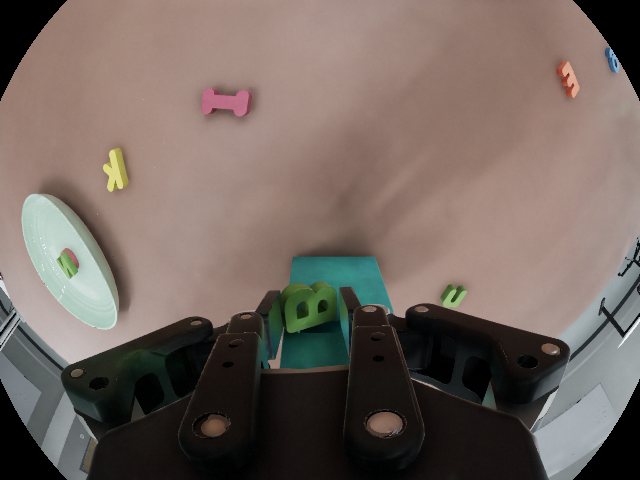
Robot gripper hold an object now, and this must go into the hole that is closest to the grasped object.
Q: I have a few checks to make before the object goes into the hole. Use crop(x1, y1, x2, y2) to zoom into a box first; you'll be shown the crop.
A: crop(220, 230, 390, 400)
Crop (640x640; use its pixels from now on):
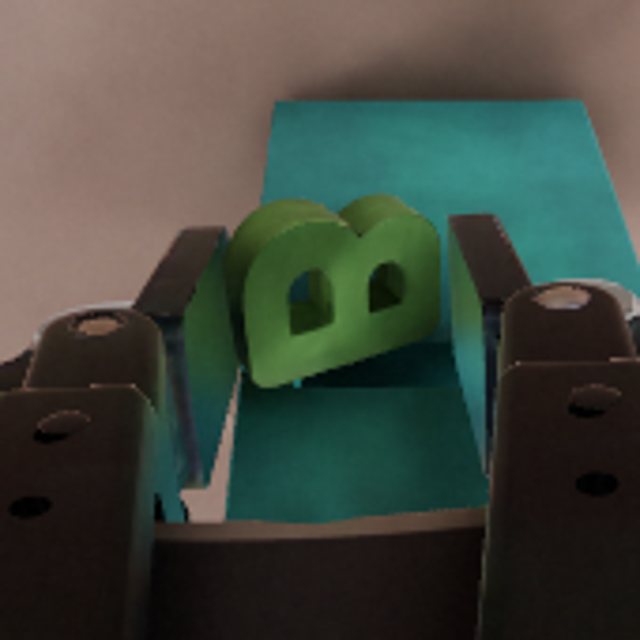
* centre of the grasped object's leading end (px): (339, 349)
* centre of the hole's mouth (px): (401, 364)
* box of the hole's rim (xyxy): [293, 339, 509, 386]
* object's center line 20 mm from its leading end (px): (334, 232)
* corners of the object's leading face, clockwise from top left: (235, 363), (410, 310), (438, 334), (257, 392)
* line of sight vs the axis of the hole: 39.0 deg
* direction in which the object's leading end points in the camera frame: [0.01, 0.96, 0.27]
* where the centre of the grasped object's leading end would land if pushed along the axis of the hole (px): (339, 365)
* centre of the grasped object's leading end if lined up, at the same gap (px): (402, 348)
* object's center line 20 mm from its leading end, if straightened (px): (336, 254)

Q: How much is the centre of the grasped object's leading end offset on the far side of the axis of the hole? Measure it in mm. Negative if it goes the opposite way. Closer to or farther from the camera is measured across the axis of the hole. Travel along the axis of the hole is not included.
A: -0.4

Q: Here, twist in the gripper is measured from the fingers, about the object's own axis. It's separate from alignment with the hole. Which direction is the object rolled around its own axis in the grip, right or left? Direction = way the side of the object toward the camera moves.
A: right

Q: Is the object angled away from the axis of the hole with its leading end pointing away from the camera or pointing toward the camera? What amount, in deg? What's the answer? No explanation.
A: toward, 14.9 deg

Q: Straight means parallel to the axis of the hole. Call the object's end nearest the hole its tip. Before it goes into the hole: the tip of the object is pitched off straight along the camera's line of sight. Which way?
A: Toward the lens

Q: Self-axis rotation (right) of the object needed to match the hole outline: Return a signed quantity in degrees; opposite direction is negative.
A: -28.4

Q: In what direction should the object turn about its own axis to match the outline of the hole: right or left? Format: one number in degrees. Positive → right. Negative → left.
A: -28.4
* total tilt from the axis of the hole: 15.0 deg
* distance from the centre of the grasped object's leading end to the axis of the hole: 9.4 mm
